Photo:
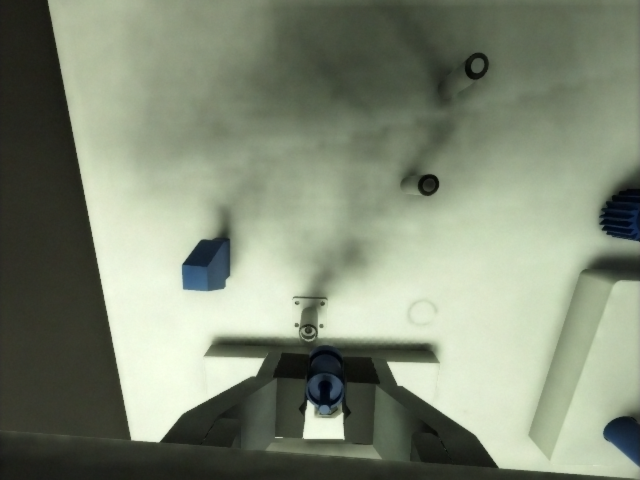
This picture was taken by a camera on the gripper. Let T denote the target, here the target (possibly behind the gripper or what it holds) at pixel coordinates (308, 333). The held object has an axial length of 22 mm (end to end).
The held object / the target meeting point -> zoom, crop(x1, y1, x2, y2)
crop(250, 280, 400, 430)
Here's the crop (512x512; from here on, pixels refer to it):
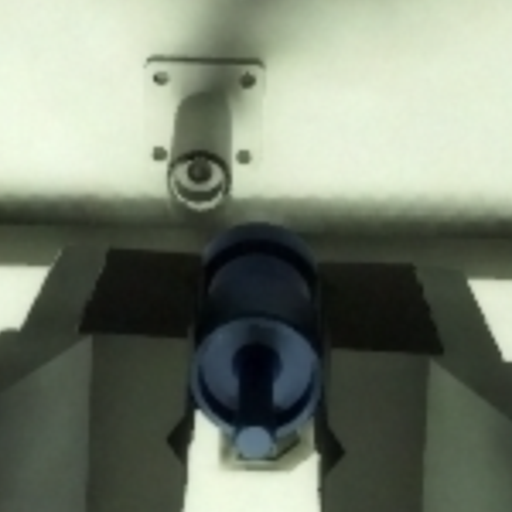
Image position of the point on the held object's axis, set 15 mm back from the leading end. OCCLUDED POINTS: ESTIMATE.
(256, 378)
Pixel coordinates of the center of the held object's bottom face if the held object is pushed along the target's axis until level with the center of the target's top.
(256, 217)
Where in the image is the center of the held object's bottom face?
(259, 279)
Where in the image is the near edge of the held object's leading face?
(260, 219)
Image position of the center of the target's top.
(199, 182)
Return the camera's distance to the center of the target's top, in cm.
10.8 cm
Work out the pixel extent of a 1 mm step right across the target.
7.9
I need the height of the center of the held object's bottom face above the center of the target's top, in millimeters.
10.7
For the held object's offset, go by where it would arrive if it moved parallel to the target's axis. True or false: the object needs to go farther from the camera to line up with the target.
False
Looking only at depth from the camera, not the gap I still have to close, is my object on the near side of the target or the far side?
It's on the far side.
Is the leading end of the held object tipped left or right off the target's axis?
Right
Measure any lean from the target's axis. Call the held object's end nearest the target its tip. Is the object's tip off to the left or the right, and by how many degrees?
The right, 3°
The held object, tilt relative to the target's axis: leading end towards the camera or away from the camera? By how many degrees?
7° away
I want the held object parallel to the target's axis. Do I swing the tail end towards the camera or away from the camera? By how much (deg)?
7° away
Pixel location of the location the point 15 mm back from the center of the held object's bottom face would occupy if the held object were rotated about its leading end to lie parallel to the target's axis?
(264, 394)
